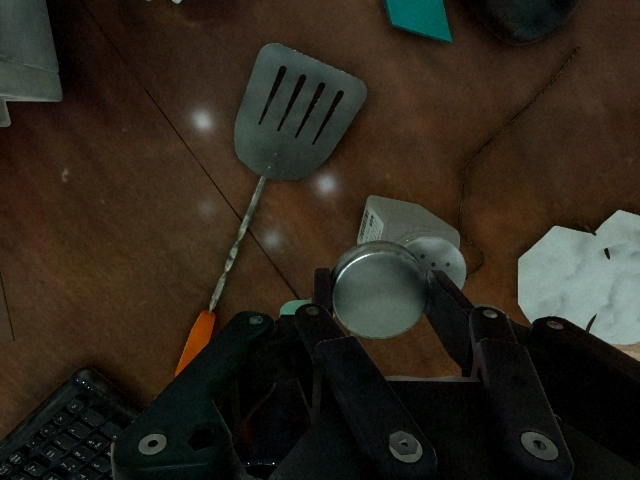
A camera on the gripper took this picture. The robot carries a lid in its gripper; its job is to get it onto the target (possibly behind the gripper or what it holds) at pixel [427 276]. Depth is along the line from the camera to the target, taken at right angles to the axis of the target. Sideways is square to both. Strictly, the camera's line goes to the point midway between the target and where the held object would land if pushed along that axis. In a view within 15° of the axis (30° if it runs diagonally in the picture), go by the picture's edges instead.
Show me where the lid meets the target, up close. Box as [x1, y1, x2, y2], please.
[200, 160, 480, 440]
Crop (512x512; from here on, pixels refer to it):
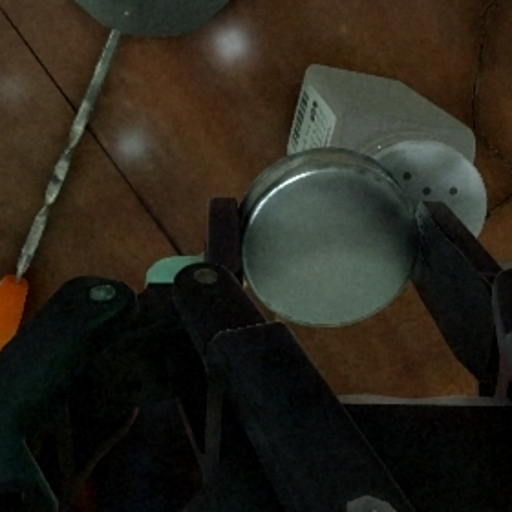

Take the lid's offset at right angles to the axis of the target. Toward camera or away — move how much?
15.4 mm away from the camera.

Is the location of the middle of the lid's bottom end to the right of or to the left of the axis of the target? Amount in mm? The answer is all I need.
Left, 23.5 mm

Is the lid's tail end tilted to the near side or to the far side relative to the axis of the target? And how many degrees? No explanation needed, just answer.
Far side, 1.1°

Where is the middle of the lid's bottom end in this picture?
[322, 230]

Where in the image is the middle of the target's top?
[416, 212]

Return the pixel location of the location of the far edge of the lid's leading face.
[362, 297]

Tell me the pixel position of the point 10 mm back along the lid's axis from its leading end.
[329, 248]

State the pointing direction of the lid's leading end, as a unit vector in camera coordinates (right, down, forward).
[-0.01, -0.31, 0.95]

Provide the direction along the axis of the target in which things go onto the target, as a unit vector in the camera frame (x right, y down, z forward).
[0.00, -0.29, 0.96]
